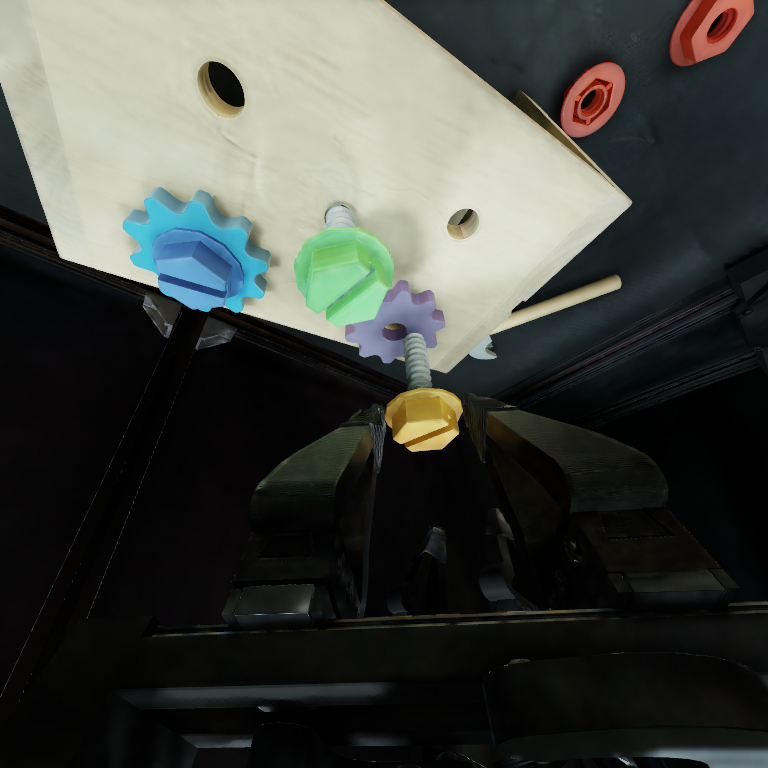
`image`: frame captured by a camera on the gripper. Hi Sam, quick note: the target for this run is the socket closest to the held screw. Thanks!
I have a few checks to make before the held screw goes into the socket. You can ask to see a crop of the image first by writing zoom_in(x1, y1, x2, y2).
zoom_in(360, 280, 500, 420)
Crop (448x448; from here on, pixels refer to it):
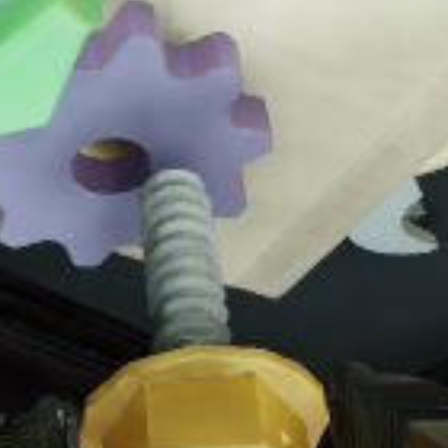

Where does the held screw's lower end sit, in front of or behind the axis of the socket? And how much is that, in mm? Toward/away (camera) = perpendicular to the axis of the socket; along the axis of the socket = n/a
Behind, 3.2 mm

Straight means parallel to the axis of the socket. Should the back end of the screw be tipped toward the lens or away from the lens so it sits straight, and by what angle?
Away from the lens, 6°

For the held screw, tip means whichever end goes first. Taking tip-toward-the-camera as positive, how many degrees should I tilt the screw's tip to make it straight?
6 degrees

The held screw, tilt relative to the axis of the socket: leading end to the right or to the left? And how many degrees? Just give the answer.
Right, 1 degree
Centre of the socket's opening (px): [110, 167]
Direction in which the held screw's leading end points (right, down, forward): [-0.02, -0.76, 0.65]
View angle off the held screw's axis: 42 degrees
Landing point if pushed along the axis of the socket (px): [168, 174]
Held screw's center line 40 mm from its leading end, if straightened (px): [198, 396]
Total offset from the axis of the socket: 10.1 mm
